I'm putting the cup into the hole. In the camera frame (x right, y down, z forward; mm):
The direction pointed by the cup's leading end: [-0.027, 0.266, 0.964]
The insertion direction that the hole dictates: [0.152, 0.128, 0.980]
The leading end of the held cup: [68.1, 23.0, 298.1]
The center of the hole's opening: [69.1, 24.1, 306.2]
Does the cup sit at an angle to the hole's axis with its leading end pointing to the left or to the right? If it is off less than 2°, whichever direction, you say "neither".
Left

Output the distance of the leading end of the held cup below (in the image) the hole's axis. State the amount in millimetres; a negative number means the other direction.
0.0

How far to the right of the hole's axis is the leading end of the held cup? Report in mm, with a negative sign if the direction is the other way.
0.3

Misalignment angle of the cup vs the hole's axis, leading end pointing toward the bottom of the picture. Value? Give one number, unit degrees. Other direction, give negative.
8
